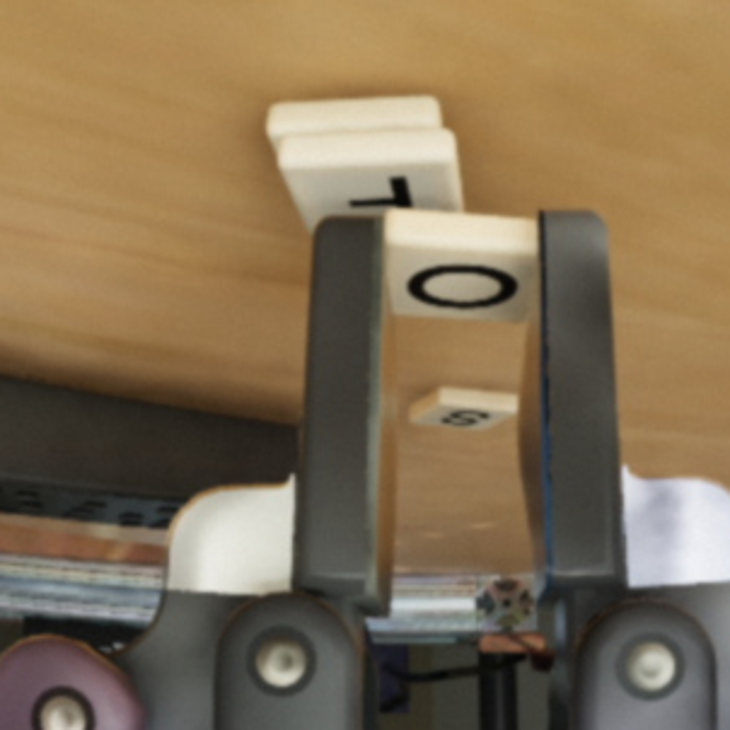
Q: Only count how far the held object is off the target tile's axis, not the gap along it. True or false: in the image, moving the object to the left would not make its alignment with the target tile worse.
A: True
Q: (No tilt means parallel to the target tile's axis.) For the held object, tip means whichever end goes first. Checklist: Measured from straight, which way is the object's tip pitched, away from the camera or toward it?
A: The tip is pitched 3.7° away from the camera.
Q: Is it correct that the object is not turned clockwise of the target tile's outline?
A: No
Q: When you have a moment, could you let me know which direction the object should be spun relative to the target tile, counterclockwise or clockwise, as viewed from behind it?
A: Counterclockwise
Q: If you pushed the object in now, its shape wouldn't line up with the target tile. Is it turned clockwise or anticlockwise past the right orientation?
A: It's turned clockwise past it.
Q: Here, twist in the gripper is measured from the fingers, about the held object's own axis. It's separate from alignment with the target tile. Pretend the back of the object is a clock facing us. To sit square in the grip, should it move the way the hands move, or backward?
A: It should move backward, 9.4°.
